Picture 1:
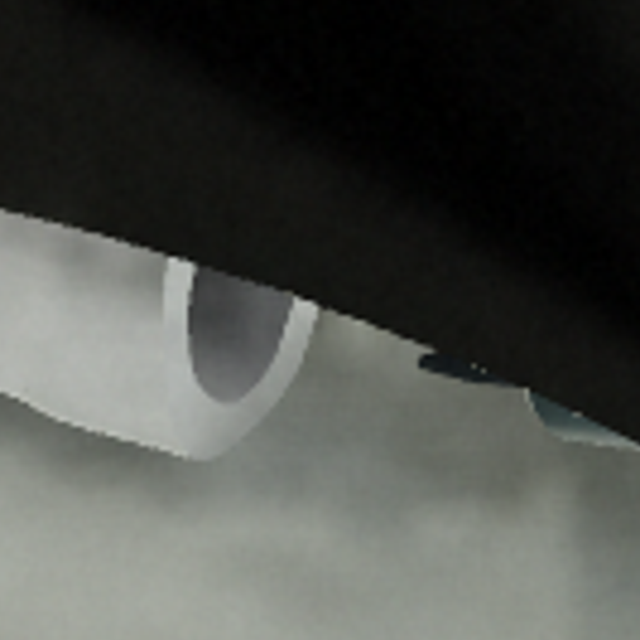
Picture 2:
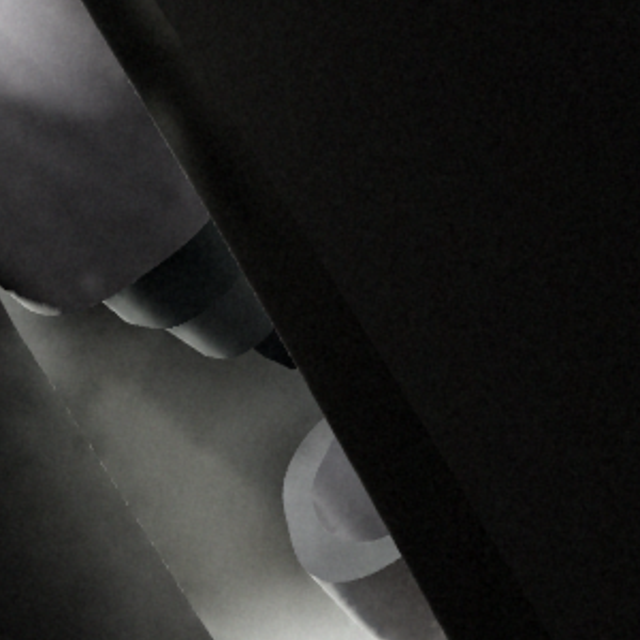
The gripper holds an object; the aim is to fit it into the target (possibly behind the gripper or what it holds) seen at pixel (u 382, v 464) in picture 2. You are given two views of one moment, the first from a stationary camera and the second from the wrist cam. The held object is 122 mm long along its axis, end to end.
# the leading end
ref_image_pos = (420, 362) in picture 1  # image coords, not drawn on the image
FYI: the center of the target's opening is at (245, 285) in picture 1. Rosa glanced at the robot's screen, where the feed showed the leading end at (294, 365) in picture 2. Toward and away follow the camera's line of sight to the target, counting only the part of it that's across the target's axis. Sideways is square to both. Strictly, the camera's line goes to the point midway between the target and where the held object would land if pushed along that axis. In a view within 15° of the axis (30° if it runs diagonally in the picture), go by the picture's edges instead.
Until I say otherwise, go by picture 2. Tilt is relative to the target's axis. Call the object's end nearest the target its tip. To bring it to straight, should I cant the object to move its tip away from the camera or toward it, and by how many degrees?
Tip toward the camera, 15°
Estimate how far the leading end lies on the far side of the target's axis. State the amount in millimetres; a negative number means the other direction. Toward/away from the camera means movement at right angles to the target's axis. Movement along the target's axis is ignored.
2.8
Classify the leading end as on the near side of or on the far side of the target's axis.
far side
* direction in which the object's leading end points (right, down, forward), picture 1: [-0.82, -0.02, 0.58]
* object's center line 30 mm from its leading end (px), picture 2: (30, 96)
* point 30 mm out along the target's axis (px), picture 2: (121, 150)
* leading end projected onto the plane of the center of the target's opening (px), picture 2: (362, 447)
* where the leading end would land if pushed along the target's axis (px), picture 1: (256, 324)
